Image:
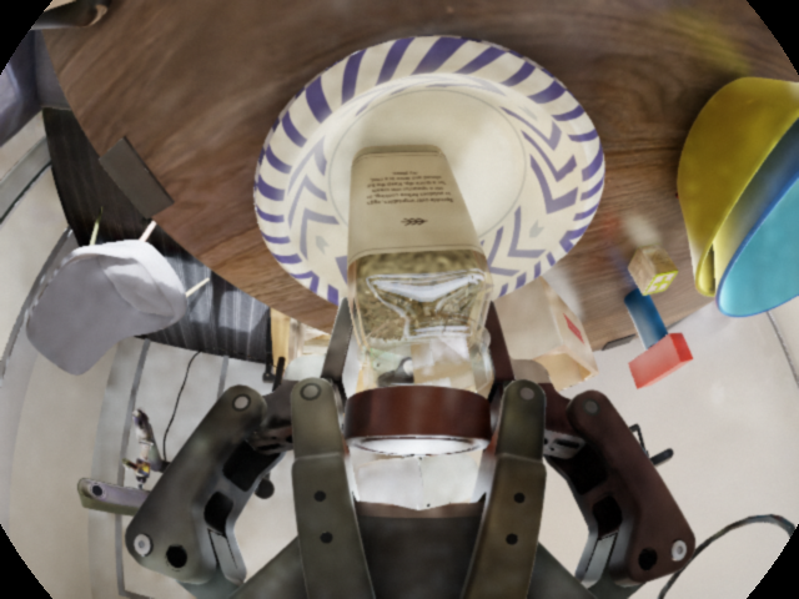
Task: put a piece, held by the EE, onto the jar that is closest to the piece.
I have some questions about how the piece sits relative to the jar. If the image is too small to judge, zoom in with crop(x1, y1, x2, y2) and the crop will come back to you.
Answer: crop(300, 280, 530, 510)
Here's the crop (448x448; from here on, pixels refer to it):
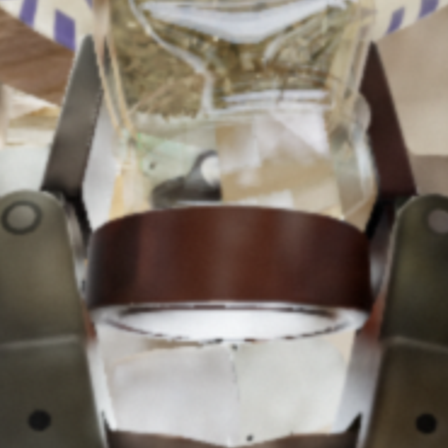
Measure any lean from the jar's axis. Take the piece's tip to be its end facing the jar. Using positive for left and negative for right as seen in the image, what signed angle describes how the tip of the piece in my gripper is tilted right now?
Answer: -7°
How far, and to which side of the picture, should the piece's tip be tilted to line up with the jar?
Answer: 7° to the left
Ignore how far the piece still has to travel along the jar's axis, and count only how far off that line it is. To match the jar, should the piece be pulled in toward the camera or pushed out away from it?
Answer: Pulled in
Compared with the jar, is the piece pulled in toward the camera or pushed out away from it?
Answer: Pushed out
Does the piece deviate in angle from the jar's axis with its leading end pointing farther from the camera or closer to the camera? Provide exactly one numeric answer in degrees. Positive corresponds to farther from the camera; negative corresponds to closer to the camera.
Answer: 1
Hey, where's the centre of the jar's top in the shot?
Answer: [251, 212]
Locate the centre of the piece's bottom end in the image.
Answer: [228, 249]
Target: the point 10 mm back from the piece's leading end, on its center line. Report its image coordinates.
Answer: [227, 312]
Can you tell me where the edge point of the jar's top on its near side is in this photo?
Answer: [248, 164]
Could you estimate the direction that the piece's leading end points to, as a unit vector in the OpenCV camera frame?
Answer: [0.04, -0.82, 0.57]
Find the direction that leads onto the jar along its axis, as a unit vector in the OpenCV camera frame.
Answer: [-0.09, -0.82, 0.57]
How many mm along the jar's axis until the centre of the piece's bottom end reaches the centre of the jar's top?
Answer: 3.7 mm
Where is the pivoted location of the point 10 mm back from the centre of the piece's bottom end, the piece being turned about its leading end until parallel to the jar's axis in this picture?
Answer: [235, 312]
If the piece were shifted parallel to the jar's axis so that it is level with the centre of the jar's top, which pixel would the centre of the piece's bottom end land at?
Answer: [226, 227]
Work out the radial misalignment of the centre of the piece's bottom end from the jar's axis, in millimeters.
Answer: 7.1 mm
